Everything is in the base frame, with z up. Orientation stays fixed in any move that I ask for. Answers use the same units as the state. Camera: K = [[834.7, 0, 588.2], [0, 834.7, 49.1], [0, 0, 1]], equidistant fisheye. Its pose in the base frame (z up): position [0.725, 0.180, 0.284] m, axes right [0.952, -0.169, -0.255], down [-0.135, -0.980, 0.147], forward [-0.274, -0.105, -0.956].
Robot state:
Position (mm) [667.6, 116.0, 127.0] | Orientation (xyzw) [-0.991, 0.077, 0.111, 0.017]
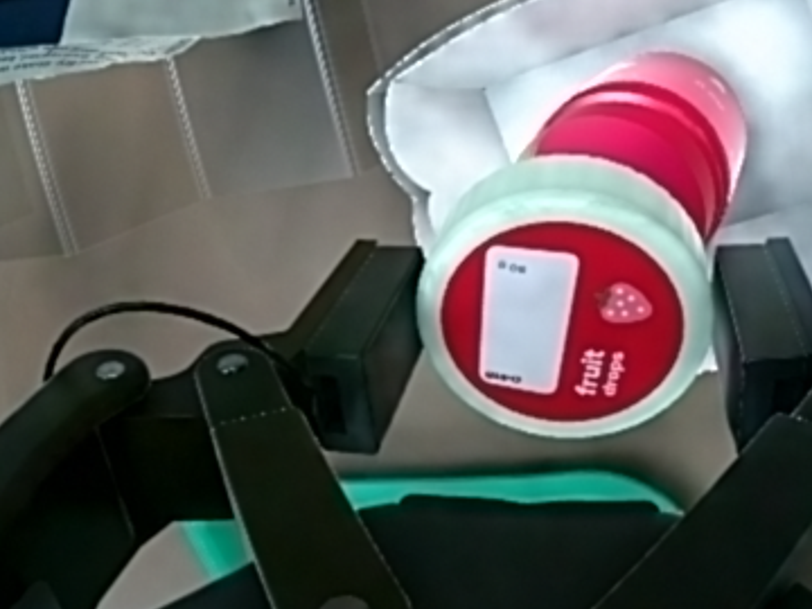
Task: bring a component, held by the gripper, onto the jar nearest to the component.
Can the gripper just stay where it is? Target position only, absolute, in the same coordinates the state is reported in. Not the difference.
[667.6, 116.0, 127.0]

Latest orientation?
[-0.991, 0.077, 0.111, 0.017]

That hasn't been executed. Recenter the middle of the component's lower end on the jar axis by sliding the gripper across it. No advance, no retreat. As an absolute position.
[668.7, 120.3, 127.0]
